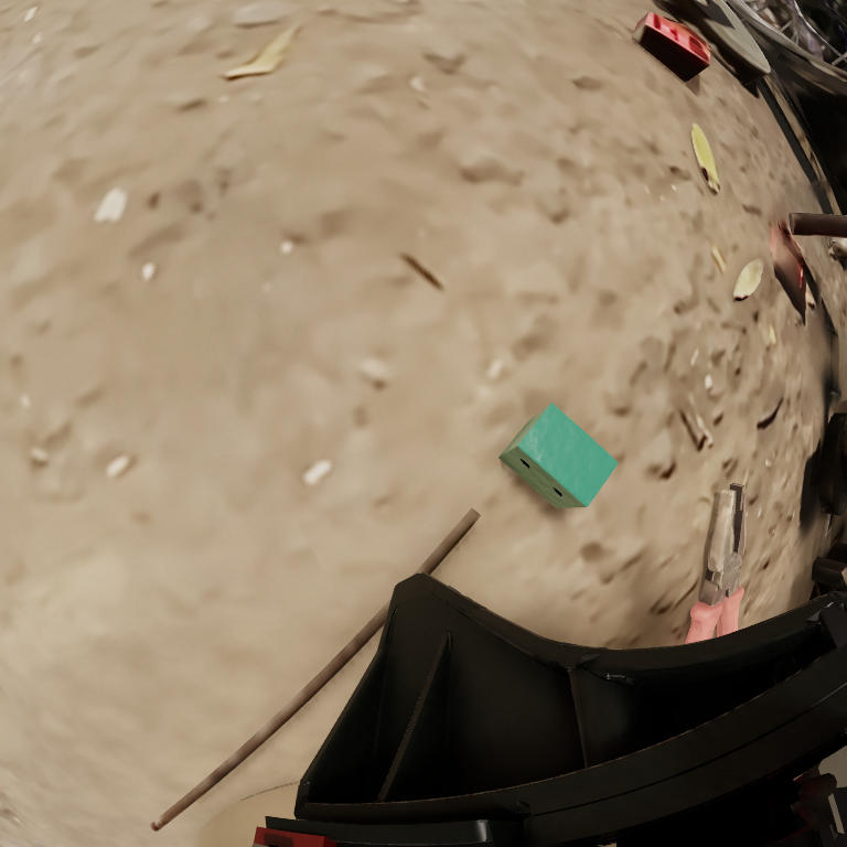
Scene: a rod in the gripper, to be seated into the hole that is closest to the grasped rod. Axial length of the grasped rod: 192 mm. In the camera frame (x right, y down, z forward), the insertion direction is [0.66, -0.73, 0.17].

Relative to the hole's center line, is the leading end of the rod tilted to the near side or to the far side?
far side

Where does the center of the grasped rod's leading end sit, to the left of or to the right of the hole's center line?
left

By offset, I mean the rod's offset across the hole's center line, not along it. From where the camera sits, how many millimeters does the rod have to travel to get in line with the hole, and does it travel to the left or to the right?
1.7 mm, to the right

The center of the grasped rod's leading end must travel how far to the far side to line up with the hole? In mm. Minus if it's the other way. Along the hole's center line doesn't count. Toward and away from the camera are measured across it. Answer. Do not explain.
0.0
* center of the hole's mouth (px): (524, 463)
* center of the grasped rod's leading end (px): (477, 512)
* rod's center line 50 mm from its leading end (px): (376, 624)
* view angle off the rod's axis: 80°
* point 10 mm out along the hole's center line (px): (506, 485)
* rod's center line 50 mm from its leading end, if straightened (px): (378, 622)
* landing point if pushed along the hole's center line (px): (521, 459)
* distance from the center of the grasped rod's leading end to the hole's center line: 1.7 mm
